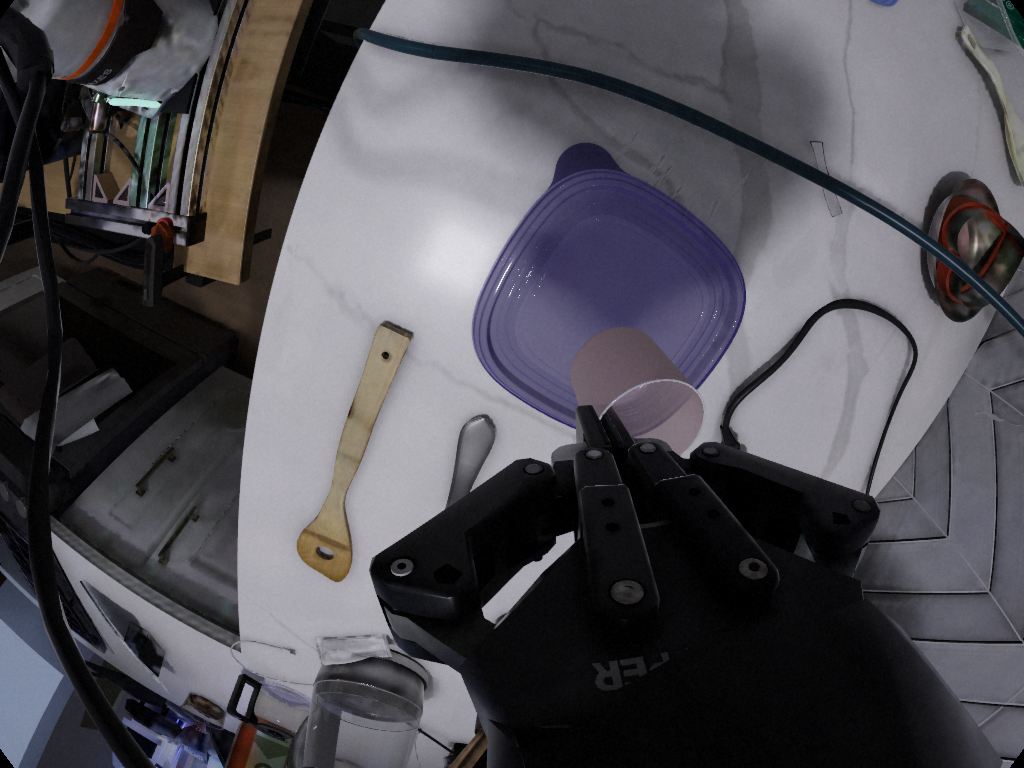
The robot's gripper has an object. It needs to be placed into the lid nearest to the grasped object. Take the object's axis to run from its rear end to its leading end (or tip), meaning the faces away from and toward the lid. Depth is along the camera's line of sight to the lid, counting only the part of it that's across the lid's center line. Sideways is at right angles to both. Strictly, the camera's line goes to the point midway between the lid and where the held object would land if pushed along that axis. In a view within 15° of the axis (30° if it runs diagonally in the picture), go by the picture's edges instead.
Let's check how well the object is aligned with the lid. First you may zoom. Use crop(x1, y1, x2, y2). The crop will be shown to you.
crop(240, 20, 840, 620)
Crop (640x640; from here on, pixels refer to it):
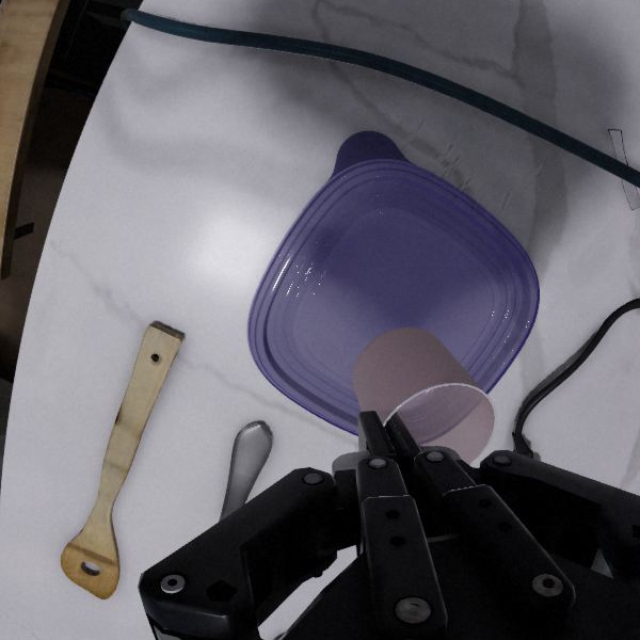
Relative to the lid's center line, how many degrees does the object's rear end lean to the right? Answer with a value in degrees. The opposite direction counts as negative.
2
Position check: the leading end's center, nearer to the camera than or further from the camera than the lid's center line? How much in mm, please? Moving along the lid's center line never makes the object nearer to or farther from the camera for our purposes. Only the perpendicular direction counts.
13.8 mm nearer
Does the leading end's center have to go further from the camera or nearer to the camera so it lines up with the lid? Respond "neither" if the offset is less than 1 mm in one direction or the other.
Further
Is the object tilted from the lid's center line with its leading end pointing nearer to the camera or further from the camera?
Nearer
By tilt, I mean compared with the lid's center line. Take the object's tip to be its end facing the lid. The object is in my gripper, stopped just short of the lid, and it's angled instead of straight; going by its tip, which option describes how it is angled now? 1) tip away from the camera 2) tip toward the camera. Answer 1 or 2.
2
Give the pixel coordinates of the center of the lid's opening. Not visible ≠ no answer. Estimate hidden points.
[403, 321]
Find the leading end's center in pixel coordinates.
[399, 369]
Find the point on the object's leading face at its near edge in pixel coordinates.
[378, 334]
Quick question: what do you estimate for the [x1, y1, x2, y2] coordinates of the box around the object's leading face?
[352, 325, 443, 408]
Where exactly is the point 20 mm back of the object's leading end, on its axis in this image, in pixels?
[414, 395]
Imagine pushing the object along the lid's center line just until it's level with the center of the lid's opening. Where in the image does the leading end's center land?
[372, 315]
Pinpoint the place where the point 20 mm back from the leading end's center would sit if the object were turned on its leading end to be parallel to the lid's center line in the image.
[409, 389]
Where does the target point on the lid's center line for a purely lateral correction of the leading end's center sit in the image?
[439, 377]
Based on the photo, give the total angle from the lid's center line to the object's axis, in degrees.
10
